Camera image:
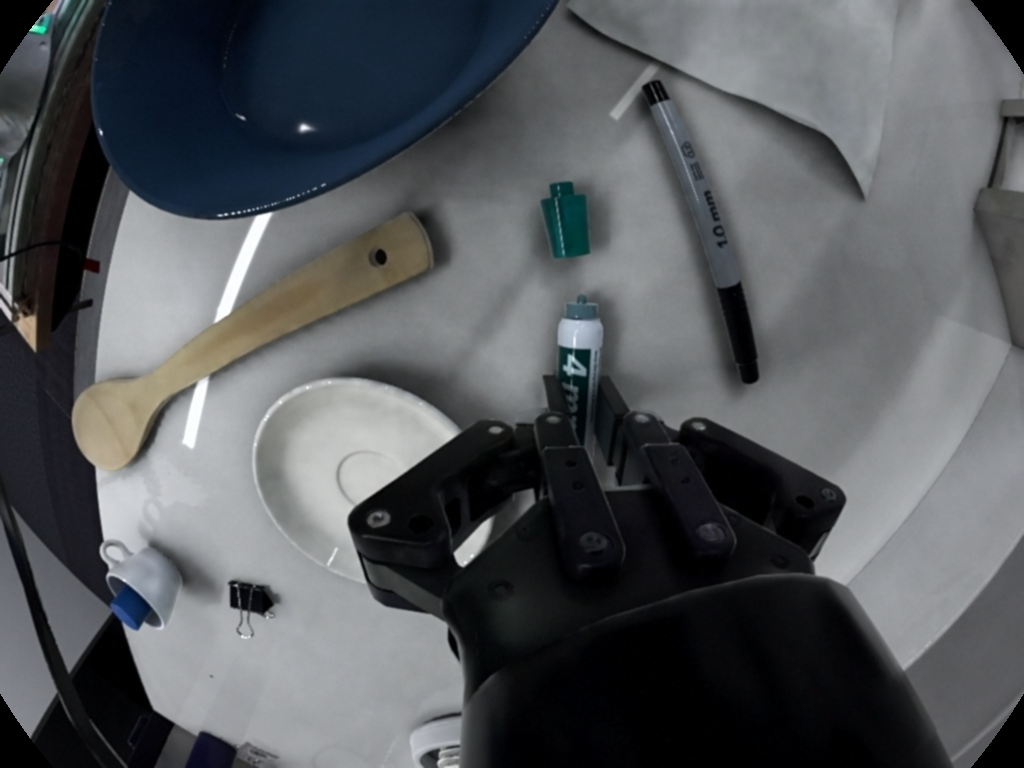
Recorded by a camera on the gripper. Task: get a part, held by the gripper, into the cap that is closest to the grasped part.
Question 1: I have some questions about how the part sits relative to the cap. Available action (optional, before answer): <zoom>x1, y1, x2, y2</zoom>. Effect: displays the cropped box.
<zoom>480, 200, 680, 400</zoom>
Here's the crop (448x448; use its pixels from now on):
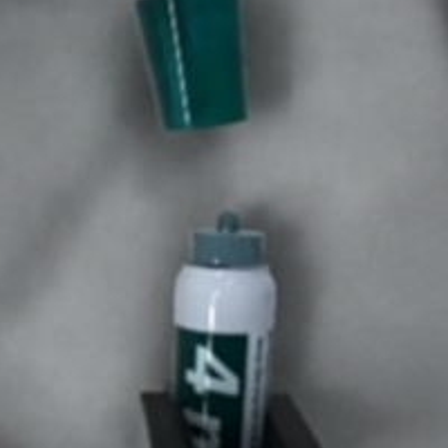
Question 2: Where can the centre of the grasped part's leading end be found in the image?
[228, 210]
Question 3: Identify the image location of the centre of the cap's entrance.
[205, 124]
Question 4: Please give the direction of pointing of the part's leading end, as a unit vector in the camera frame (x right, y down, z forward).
[0.01, -0.96, -0.28]
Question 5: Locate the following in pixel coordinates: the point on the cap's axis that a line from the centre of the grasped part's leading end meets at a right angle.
[217, 212]
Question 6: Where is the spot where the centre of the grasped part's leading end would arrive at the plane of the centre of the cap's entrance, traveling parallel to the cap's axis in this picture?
[216, 122]
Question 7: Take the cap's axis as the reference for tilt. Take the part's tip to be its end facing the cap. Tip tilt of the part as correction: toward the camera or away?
As correction, the tip should be tilted 6° toward the camera.
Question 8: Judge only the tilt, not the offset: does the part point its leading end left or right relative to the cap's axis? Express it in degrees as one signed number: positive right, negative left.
+9
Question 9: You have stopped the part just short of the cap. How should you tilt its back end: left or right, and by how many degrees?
Right, 9°
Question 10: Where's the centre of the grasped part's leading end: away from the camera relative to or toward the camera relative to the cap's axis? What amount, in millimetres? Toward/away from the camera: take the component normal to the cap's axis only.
Unclear from this view: somewhere between 10.0 mm toward and 9.0 mm away. I'd look again from closer, or from another side.
